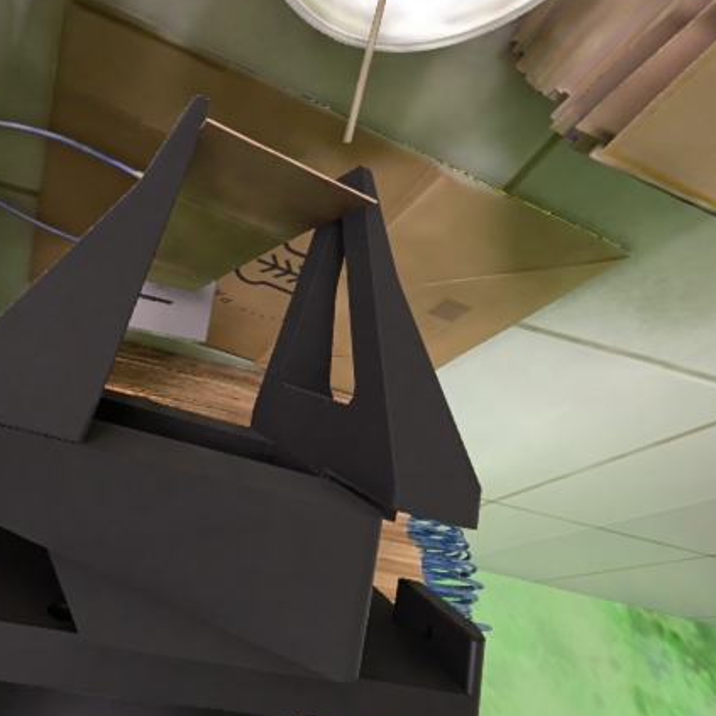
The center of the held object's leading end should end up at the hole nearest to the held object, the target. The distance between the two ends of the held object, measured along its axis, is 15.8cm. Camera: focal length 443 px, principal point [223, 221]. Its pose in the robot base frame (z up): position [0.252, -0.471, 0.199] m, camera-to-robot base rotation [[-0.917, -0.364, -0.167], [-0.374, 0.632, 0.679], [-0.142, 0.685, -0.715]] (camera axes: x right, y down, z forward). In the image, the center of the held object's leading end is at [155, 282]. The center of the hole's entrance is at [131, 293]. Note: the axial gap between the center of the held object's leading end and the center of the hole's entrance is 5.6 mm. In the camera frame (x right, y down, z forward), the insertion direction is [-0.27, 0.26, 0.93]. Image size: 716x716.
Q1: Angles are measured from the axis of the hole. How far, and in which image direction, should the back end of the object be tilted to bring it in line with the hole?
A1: 4° to the left
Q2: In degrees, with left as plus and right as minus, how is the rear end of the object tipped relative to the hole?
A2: -4°
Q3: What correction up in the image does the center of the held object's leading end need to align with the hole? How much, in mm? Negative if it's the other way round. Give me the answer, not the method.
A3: -5.3
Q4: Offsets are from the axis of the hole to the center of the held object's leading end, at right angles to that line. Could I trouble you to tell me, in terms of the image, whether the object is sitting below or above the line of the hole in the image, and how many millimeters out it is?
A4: Above, 5.3 mm
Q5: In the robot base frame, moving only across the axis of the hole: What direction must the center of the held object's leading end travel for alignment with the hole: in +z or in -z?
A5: +z
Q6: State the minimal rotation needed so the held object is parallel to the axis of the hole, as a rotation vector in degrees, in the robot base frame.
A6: [-4, 1, 3]
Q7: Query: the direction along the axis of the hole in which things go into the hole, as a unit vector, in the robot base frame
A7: [0.00, 0.90, -0.44]
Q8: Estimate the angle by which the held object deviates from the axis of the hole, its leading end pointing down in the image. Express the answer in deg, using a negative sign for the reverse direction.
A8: 3
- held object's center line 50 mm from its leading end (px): [178, 262]
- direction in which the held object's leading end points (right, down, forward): [-0.34, 0.30, 0.89]
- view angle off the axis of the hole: 8°
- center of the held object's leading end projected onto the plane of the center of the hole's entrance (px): [154, 284]
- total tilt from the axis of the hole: 5°
